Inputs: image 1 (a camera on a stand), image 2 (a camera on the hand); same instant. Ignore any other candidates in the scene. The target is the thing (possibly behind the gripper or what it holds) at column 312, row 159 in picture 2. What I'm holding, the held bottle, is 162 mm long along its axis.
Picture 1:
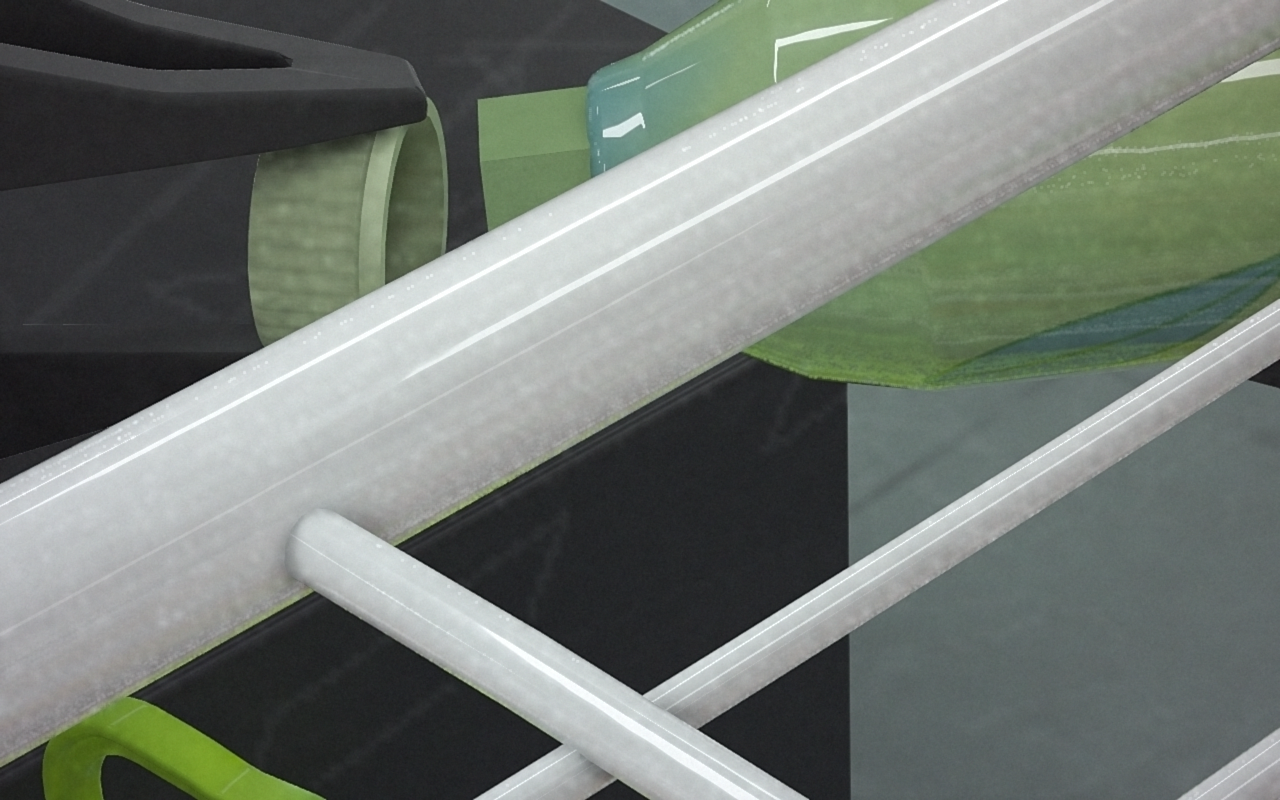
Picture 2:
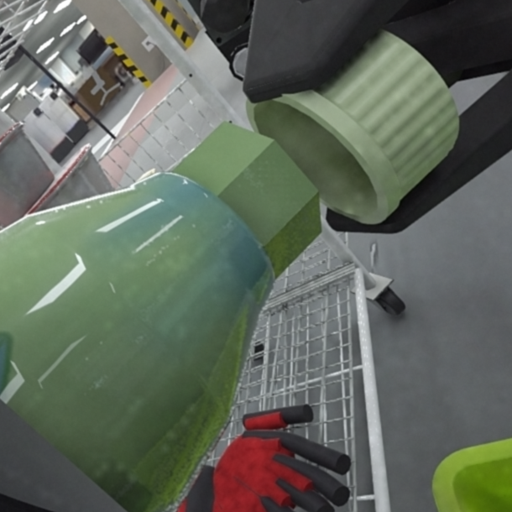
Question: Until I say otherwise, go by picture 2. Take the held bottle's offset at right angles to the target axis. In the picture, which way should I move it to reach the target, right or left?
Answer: right
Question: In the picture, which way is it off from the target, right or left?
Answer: left
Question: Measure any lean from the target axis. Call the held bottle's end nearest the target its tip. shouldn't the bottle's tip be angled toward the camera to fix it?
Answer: yes
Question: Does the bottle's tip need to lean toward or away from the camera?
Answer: It needs to lean toward the camera.
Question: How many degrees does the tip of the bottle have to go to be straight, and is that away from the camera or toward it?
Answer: 13°, toward the camera
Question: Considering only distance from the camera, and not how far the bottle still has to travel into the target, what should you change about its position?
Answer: Move it farther from the camera
